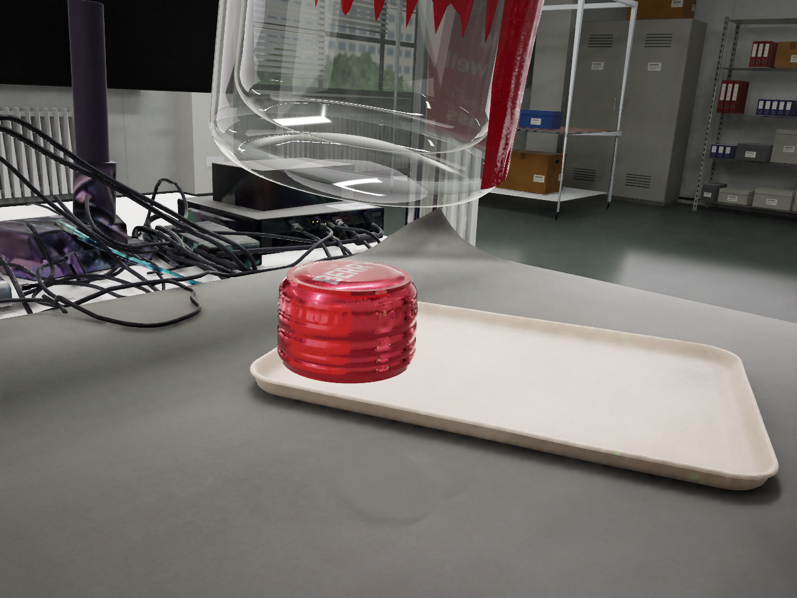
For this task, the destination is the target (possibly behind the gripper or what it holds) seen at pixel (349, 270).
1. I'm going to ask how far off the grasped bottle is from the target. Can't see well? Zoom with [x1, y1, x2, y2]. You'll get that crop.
[140, 10, 550, 420]
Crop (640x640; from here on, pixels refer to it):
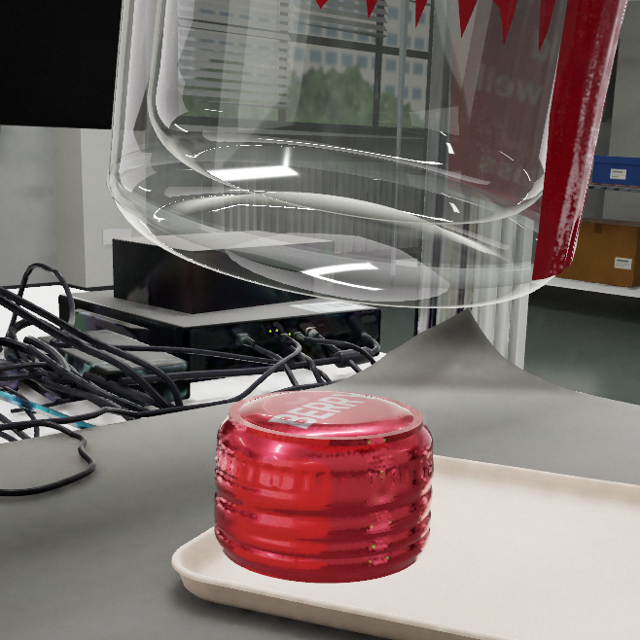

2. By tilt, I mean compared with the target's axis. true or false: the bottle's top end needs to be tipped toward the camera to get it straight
false

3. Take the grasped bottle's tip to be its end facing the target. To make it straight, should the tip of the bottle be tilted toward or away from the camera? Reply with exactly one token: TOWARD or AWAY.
TOWARD

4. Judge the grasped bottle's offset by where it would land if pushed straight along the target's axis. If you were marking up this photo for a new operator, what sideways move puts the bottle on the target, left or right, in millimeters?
Left, 0.9 mm

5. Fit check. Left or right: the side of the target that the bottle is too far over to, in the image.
Right

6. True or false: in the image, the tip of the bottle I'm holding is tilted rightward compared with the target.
False

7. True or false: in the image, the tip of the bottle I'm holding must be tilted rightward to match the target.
True

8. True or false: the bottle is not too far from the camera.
True

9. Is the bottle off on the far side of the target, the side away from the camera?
No
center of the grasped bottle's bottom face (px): [338, 244]
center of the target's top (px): [326, 406]
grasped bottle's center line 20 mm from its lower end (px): [364, 68]
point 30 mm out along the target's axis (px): [333, 164]
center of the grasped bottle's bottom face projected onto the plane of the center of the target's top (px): [333, 416]
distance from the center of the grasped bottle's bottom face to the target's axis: 5.0 mm
